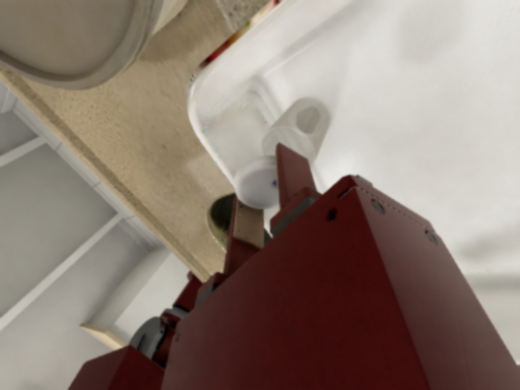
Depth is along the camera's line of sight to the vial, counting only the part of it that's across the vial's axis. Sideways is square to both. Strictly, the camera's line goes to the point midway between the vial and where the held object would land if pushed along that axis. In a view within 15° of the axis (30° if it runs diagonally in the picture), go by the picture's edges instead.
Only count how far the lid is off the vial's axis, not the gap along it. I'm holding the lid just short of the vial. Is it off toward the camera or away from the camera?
It's off away from the camera.

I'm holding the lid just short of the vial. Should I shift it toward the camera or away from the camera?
I should shift it toward the camera.

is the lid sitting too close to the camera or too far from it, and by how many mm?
too far from the camera, 16.2 mm

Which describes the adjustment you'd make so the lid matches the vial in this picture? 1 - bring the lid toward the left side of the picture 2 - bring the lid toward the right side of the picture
2

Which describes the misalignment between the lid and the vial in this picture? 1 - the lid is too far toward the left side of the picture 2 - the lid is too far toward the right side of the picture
1

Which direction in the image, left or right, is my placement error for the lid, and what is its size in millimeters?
Left, 1.9 mm

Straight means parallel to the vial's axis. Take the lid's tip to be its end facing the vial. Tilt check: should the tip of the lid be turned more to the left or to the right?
right

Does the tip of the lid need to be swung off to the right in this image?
Yes.
